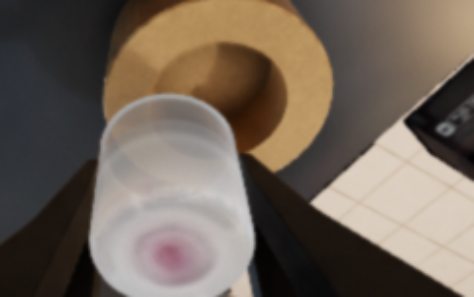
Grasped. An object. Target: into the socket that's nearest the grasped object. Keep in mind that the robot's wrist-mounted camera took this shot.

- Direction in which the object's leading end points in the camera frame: [0.02, -0.44, 0.90]
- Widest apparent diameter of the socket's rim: 141 px
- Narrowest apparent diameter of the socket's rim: 116 px
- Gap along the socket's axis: 13.4 mm
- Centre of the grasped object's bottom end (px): (167, 152)
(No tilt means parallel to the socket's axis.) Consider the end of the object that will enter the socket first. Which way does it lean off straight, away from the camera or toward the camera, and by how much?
Away from the camera, 4°
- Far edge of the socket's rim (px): (223, 158)
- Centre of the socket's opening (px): (217, 105)
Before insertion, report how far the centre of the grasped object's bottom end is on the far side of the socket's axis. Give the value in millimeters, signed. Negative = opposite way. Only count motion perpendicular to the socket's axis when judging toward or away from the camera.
3.5
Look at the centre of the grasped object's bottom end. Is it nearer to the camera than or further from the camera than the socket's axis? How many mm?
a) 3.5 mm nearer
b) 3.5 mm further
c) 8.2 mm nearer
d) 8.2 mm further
b
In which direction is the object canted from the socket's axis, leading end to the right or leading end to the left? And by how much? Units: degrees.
0 degrees
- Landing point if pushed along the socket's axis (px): (165, 122)
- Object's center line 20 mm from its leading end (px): (170, 204)
